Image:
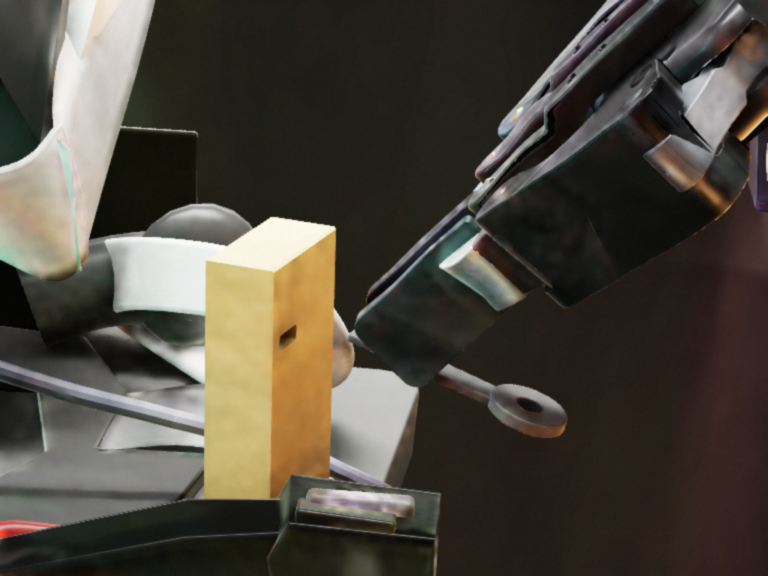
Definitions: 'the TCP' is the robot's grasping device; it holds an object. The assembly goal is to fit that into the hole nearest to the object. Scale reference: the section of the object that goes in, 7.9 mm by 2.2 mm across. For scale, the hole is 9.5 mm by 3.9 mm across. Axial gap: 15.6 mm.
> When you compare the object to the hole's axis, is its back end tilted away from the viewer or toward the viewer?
Away
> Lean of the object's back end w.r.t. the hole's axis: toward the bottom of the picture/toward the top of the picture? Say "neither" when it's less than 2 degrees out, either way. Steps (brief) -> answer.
Leading end at (353, 331)
50 mm back along its center line: (553, 424)
If it were straight, that would be at (564, 368)
The difference has a component of 57.3 px toward the bottom of the picture
At about 4.55 px/mm, that's 57.3 / 4.55 = 12.6 mm
Its back end leans asin(12.6 / 50) = 15° that way, so its leading end points toward the top of the picture
Answer: Down
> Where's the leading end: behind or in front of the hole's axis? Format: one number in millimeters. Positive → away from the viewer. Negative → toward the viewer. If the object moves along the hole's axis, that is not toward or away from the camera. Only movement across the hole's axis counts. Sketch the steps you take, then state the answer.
Leading end at (353, 331), hole at (287, 337)
Gap along the axis ≈ 15.6 mm
Pushed straight in, it lands at (290, 321)
Its miss has a component of 0.6 px toward the viewer
Scale that way ≈ 1.66 px/mm
Offset = 0.6 / 1.66 = 0.4 mm
Answer: -0.4
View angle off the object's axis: 77 degrees
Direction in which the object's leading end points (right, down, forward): [-0.89, -0.40, 0.22]
